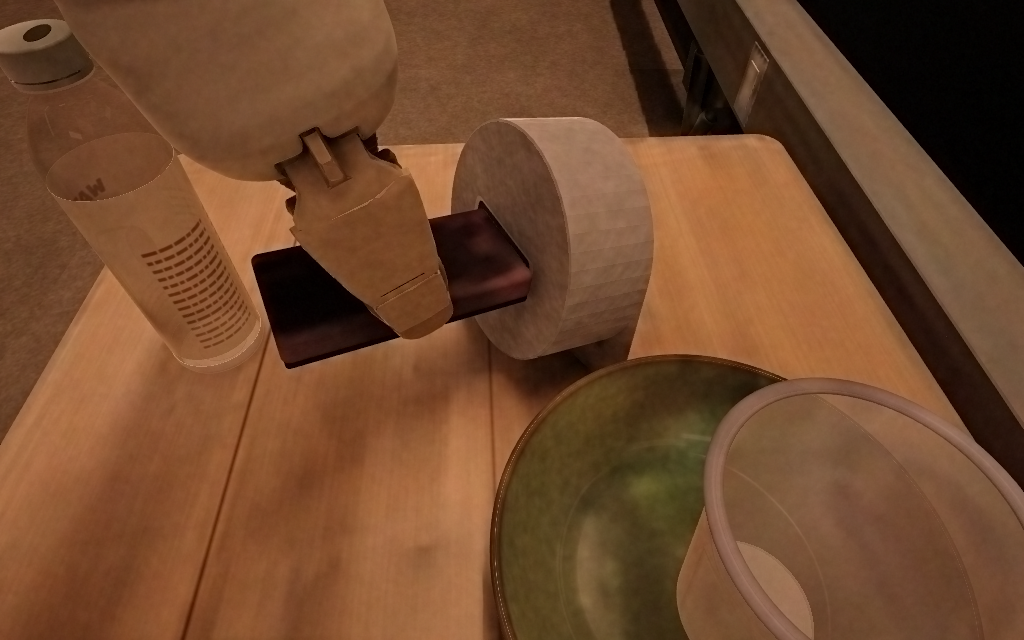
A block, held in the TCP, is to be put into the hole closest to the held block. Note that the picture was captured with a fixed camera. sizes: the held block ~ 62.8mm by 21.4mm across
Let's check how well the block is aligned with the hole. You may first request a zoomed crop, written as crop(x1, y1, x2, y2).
crop(200, 90, 630, 520)
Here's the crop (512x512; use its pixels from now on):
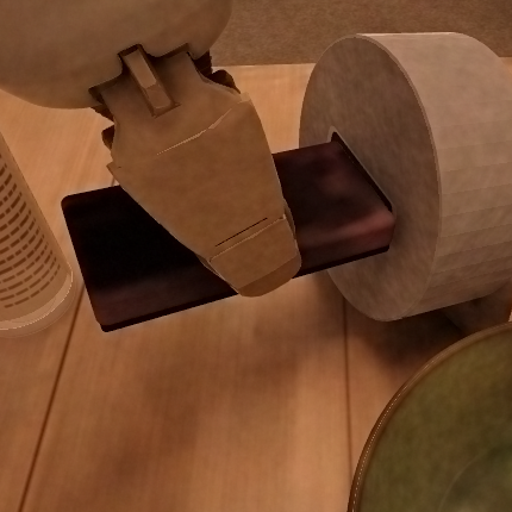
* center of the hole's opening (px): (357, 184)
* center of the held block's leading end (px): (364, 193)
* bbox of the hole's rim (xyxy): [325, 128, 393, 243]
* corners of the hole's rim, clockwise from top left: (333, 128), (393, 207), (382, 243), (325, 164)
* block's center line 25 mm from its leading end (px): (316, 205)
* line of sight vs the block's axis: 65°
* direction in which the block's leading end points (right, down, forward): [0.88, -0.26, 0.40]
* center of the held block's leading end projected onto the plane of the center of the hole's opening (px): (367, 192)
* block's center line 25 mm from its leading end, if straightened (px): (317, 200)
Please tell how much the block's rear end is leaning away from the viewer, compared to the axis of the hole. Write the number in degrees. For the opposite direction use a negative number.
4
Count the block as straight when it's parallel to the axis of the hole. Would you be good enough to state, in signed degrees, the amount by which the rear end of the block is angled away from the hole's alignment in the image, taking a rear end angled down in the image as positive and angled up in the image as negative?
+5°
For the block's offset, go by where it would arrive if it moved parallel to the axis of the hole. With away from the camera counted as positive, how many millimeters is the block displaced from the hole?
-9.3 mm
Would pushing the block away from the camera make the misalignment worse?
No
